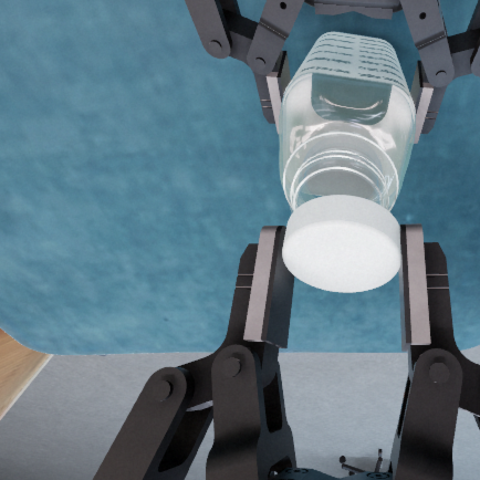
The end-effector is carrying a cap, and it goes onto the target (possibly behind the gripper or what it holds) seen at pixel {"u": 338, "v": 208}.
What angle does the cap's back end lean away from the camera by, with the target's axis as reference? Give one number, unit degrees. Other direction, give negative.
12

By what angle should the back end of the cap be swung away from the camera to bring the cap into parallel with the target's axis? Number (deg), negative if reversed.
-12

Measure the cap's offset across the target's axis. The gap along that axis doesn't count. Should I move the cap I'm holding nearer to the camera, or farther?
I should move it nearer.

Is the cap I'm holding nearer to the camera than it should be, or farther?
It's farther than it should be.

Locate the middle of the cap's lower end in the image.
(343, 236)

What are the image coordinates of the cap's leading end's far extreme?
(340, 267)

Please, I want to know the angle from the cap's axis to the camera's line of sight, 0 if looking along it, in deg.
51

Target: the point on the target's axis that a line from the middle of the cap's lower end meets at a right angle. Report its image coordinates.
(337, 221)

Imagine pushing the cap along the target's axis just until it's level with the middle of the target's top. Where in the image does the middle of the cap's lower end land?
(344, 222)

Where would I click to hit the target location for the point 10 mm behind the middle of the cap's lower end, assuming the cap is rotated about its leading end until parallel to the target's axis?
(342, 255)
